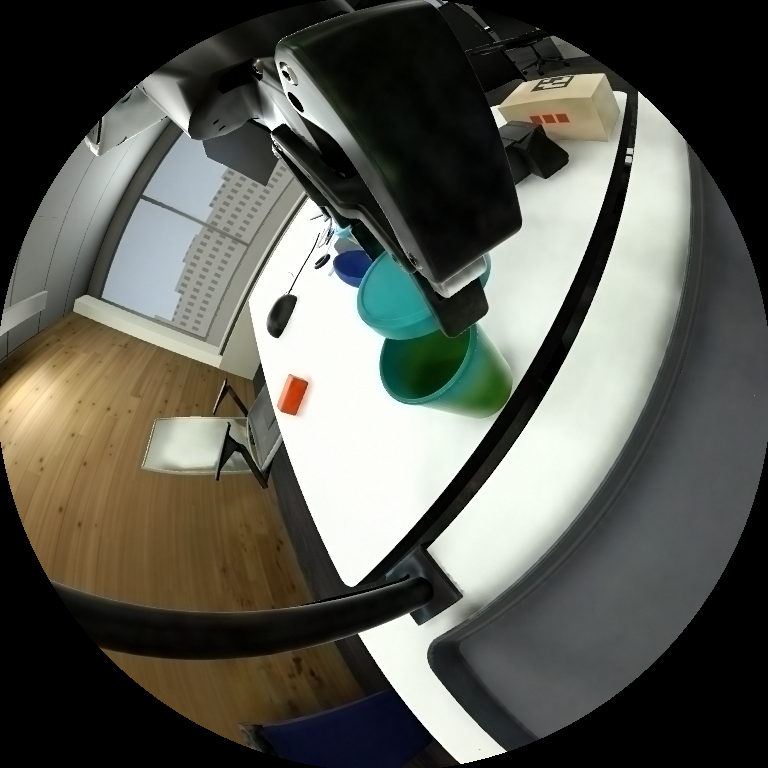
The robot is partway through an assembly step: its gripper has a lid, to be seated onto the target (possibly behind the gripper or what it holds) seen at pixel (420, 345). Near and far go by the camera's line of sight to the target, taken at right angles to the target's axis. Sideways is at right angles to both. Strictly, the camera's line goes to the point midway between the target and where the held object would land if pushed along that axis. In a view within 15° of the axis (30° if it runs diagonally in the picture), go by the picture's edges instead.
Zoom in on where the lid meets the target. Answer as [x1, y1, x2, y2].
[320, 160, 660, 500]
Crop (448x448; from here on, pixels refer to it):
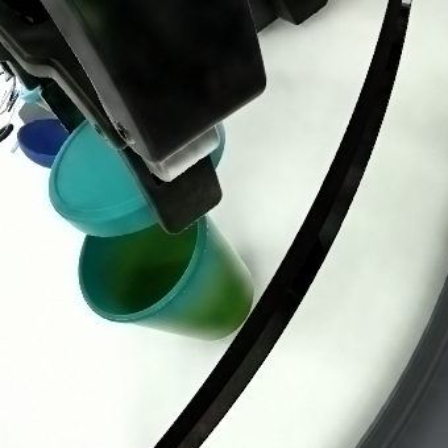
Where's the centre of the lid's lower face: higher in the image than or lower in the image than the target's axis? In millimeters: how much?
Higher, 28.5 mm
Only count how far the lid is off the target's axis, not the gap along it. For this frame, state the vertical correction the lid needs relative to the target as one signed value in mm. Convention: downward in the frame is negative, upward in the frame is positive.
-28.5 mm
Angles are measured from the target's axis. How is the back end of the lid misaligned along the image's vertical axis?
Tilted up
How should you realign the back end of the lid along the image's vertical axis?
Tilt it down
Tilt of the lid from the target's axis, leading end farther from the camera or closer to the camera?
Farther
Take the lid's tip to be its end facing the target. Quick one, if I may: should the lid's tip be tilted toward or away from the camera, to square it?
Toward
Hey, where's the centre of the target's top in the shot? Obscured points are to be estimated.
[132, 243]
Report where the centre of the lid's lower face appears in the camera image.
[136, 158]
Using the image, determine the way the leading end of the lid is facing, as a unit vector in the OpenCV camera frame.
[0.58, 0.40, 0.71]
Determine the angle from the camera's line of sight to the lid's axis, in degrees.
55°
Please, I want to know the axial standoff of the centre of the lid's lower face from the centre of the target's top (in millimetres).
20.5 mm
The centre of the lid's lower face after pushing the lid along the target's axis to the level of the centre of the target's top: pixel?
[166, 184]
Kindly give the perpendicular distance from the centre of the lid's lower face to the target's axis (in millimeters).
29.1 mm
